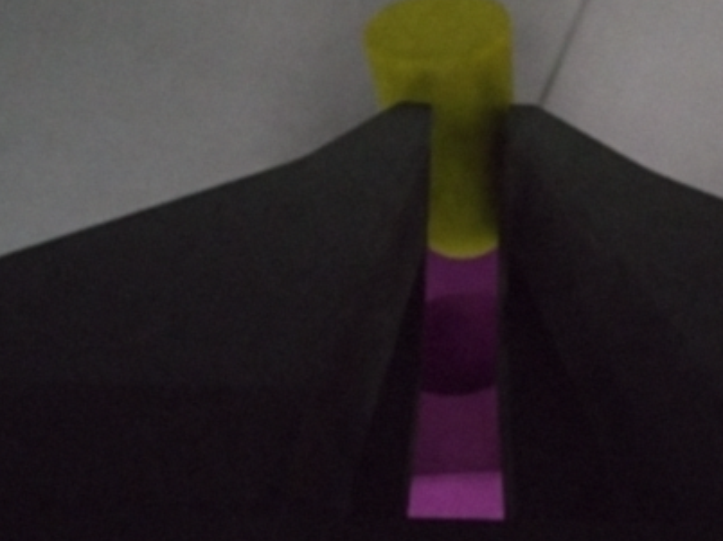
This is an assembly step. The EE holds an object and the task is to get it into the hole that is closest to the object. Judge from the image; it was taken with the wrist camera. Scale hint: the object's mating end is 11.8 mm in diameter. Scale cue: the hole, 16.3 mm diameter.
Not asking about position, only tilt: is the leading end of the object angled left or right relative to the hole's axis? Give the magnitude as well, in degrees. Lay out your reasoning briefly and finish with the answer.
Leading end at (468, 245)
20 mm back along its center line: (442, 69)
If it were straight, that would be at (441, 71)
The difference has a component of 2.1 px right
At about 11.34 px/mm, that's 2.1 / 11.34 = 0.2 mm
Its tail end leans asin(0.2 / 20) = 1° that way, so its leading end points left
Answer: 1 degree left

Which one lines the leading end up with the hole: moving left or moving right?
left

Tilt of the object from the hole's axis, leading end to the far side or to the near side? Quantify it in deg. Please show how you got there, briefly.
If it were straight, the object would be seen about 51° from end-on
It's seen about 52° from end-on
Its tail end leans 52 - 51 = 1° to the far side, so its leading end points to the near side
Answer: 1 degree to the near side

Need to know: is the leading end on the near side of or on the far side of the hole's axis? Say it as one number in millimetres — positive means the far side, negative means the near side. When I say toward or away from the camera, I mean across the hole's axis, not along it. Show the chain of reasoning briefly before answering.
Leading end at (468, 245), hole at (459, 341)
Gap along the axis ≈ 19.9 mm
Pushed straight in, it lands at (490, 388)
Its miss has a component of 52.0 px to the near side
Scale that way ≈ 6.49 px/mm
Offset = 52.0 / 6.49 = 8.0 mm
Answer: -8.0

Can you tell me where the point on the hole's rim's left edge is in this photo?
(386, 354)

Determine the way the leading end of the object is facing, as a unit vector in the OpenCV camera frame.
[0.09, 0.82, 0.57]

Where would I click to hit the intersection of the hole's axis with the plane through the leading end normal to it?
(435, 200)
